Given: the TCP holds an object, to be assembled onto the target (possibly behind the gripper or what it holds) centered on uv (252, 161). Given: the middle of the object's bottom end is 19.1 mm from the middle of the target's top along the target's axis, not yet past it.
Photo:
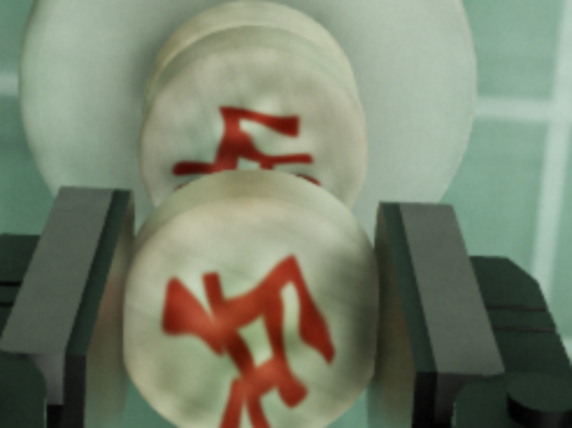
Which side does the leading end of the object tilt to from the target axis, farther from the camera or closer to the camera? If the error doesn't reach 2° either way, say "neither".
Farther

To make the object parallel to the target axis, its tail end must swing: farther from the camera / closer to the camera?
Farther

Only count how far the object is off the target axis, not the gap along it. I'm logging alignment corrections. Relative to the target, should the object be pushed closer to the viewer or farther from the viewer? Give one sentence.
It should be pushed closer to the viewer.

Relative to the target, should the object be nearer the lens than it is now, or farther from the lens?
Nearer

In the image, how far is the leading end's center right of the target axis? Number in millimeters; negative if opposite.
0

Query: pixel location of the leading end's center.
(251,284)

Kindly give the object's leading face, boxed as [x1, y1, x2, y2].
[124, 163, 380, 400]

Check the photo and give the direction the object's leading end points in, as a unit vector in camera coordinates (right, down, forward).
[0.01, -0.24, 0.97]

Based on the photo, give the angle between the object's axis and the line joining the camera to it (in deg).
25°

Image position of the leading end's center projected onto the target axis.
(249,242)

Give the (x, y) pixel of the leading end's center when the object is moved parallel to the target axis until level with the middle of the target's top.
(254,199)
